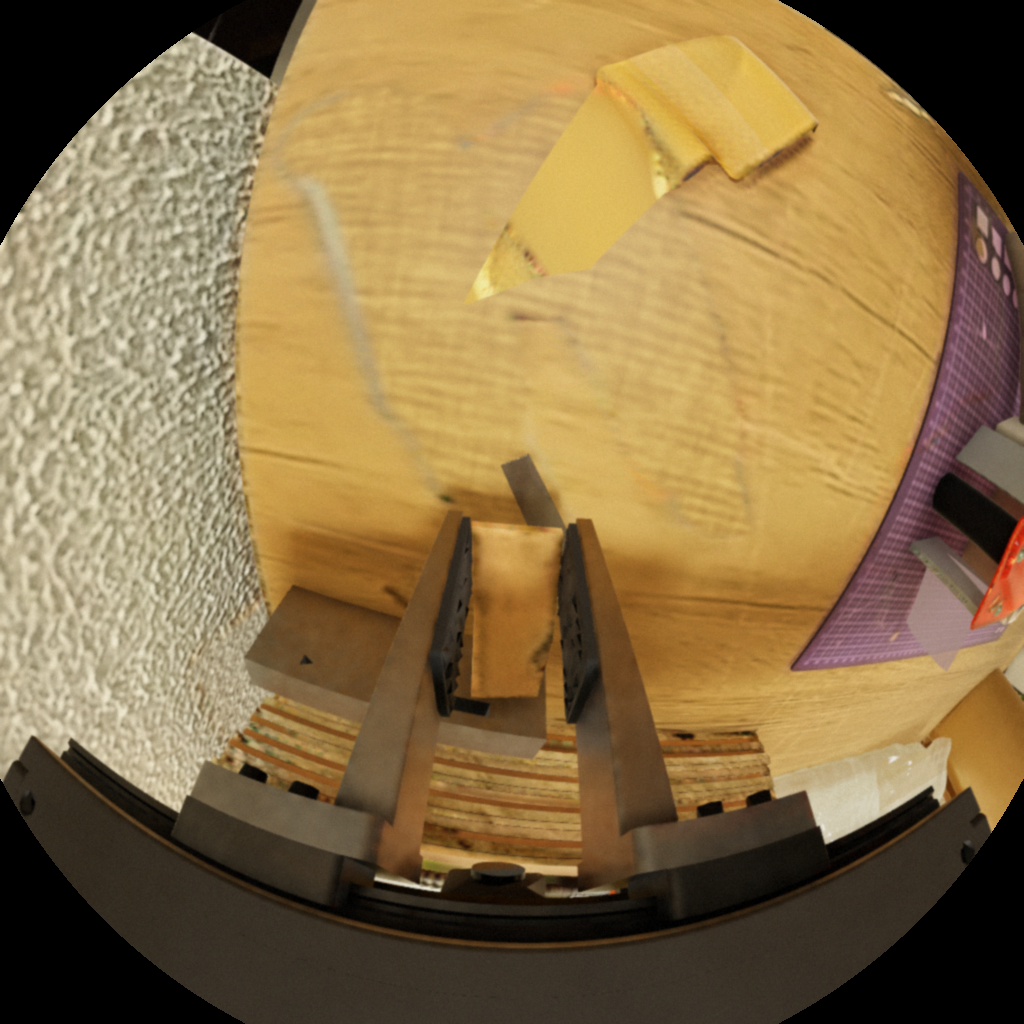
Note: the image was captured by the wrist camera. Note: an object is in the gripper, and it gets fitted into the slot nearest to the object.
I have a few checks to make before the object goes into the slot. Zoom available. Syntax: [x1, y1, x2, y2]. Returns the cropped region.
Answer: [410, 520, 690, 800]
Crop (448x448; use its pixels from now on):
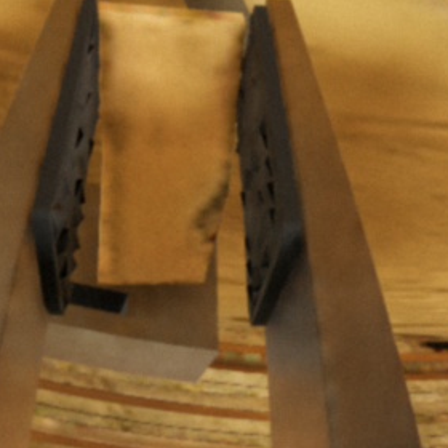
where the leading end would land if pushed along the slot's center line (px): x=138, y=306
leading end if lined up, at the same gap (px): x=78, y=265
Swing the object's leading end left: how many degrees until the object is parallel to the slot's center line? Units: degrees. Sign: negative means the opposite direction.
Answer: 11
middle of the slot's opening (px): x=70, y=292
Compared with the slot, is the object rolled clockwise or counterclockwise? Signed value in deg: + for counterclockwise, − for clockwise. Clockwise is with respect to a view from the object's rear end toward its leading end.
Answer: 7
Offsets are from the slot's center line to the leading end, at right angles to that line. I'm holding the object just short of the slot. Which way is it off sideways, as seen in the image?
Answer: Right.
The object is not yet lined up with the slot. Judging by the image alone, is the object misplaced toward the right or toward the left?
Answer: Toward the right
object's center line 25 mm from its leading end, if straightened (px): x=180, y=216
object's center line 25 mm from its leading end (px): x=157, y=215
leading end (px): x=151, y=280
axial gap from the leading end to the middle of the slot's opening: 0.0124 m
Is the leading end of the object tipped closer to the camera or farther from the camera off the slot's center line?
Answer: farther
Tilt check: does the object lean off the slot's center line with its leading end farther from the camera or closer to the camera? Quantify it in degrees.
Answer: 3° farther
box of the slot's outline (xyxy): [10, 268, 128, 315]
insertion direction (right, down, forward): [-0.26, 0.84, 0.48]
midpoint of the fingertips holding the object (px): x=171, y=56
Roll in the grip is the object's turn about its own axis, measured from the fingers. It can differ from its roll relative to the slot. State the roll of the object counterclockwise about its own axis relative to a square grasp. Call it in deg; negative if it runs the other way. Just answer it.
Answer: 7
